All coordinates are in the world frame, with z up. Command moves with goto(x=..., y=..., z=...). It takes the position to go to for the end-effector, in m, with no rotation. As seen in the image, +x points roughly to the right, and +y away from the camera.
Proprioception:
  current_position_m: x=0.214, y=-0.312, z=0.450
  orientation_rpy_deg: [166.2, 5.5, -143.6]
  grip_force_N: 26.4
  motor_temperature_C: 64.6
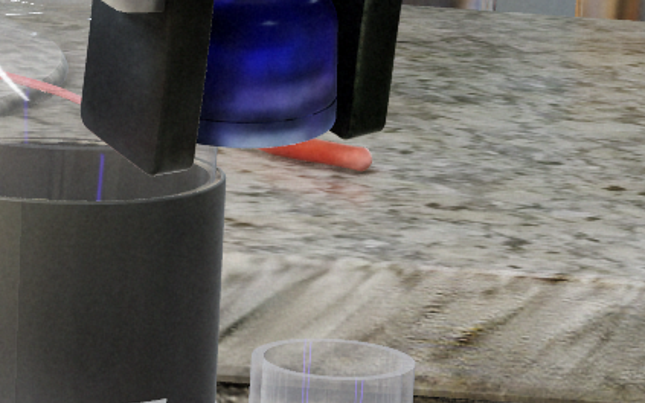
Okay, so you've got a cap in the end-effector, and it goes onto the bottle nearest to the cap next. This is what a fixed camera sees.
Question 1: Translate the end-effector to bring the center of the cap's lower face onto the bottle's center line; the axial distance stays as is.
goto(x=0.231, y=-0.318, z=0.450)
